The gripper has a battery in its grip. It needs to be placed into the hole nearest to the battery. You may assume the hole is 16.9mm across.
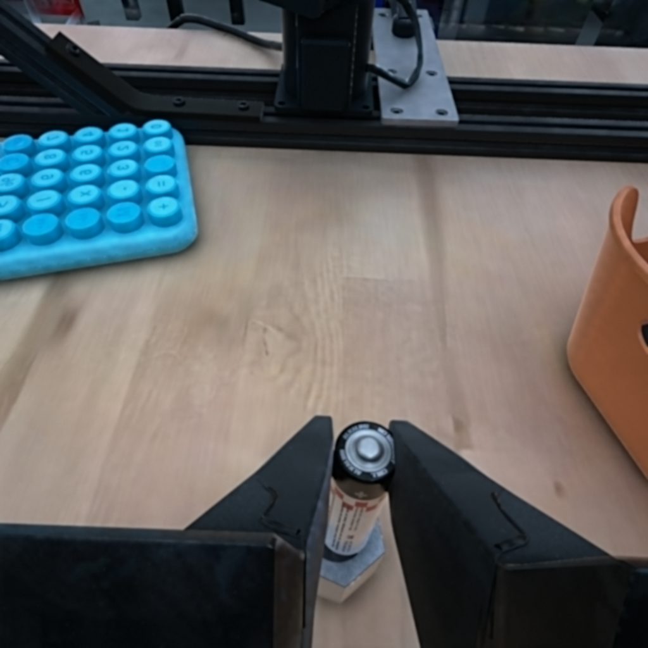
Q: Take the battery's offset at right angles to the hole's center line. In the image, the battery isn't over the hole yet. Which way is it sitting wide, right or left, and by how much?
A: Right, 2 mm

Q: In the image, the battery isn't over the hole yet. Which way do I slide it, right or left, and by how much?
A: Left, 2 mm

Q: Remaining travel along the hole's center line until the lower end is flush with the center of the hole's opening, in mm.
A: Hard to tell from nearly end-on: about 0 to 9 mm. A side view would settle it.

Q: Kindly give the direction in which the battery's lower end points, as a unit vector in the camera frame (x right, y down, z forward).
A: [-0.07, 0.66, 0.74]

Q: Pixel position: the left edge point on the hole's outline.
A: (308, 530)

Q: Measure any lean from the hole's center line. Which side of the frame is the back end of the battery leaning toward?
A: Right

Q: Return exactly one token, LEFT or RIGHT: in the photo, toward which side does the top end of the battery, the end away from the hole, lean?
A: RIGHT

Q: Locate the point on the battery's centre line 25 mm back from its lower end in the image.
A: (355, 494)

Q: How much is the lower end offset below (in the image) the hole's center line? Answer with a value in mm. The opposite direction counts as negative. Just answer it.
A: 1

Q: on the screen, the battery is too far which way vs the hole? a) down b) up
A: a

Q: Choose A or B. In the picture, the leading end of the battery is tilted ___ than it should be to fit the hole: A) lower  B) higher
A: A

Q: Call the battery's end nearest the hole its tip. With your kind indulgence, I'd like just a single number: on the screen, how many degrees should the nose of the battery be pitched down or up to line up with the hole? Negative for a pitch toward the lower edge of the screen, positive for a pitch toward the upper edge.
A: +4°

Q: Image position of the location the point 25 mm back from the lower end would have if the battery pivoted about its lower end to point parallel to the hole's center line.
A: (351, 502)

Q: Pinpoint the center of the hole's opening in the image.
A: (337, 531)

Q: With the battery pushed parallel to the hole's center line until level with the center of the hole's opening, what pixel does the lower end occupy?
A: (343, 533)

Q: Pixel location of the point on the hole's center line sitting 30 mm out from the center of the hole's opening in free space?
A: (343, 499)

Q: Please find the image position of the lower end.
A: (345, 529)
